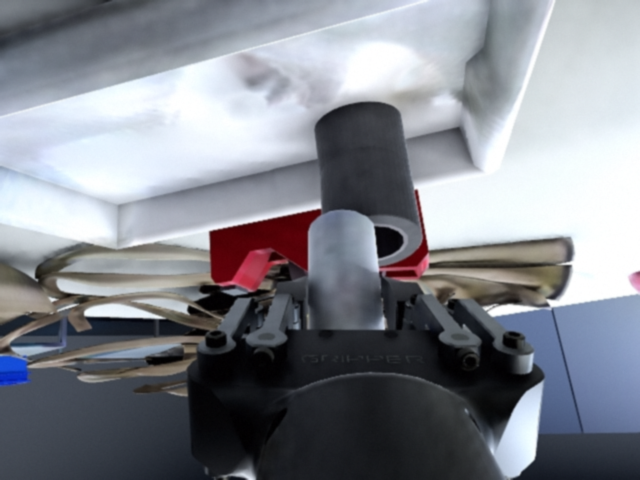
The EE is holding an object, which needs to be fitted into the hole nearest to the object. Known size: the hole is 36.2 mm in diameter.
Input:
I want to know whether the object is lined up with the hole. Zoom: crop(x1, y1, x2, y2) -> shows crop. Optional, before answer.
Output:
crop(210, 80, 490, 360)
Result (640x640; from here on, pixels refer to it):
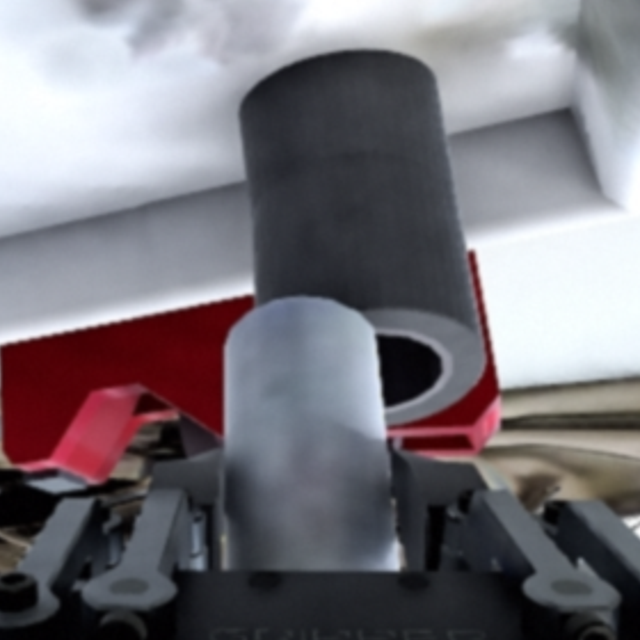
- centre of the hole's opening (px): (371, 374)
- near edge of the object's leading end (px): (294, 292)
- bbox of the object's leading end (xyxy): [227, 292, 372, 379]
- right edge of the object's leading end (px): (372, 332)
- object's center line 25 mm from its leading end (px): (304, 427)
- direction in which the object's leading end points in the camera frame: [-0.01, -0.81, 0.58]
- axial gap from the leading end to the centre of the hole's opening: 2 mm
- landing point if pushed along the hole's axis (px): (299, 330)
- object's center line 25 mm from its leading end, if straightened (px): (306, 430)
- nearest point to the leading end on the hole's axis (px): (372, 382)
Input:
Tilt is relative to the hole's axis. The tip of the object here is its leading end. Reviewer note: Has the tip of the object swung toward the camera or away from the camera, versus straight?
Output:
The tip has swung 3.1° away from the camera.
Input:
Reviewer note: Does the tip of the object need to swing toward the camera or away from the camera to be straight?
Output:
The tip needs to swing 3.1° toward the camera.
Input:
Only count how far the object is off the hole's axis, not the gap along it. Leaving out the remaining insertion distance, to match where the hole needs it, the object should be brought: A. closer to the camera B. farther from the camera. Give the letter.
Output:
B
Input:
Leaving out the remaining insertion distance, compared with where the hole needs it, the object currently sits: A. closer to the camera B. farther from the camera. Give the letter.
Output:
A
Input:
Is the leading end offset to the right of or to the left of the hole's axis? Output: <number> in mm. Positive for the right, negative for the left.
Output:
-17
